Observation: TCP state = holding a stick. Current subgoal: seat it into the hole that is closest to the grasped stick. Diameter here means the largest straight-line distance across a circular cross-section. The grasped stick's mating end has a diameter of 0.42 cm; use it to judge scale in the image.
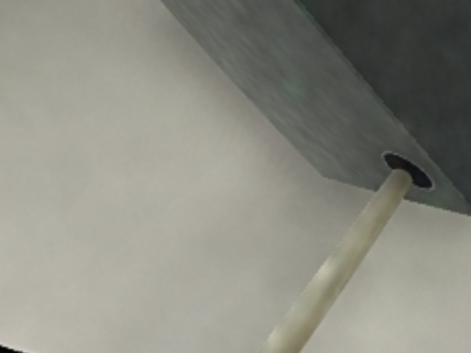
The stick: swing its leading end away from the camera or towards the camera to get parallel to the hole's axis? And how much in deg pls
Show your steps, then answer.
If it were straight, the stick would be seen about 72° from end-on
It's seen about 62° from end-on
Its back end leans 72 - 62 = 10° towards the camera, so its leading end points away from the camera
Answer: 10 degrees towards
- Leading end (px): (404, 174)
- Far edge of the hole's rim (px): (403, 178)
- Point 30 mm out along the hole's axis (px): (292, 331)
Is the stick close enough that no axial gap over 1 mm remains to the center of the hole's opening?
Yes
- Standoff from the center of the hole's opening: 0.7 mm
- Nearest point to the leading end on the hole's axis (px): (405, 174)
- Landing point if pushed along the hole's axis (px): (407, 170)
